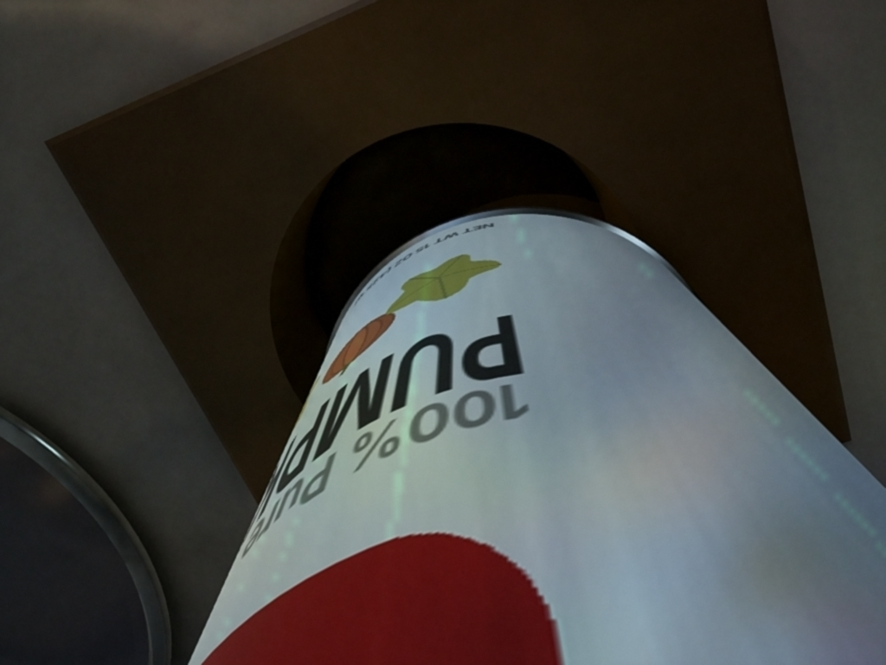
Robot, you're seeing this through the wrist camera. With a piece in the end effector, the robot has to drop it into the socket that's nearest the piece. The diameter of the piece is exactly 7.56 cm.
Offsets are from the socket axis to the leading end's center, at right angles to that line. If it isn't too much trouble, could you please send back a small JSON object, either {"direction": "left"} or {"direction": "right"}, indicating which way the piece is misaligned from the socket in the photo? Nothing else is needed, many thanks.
{"direction": "right"}
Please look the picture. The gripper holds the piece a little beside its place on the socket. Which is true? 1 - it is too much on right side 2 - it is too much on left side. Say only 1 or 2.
1
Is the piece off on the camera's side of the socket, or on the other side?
the other side
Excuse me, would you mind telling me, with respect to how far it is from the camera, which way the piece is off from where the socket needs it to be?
Too far from the camera
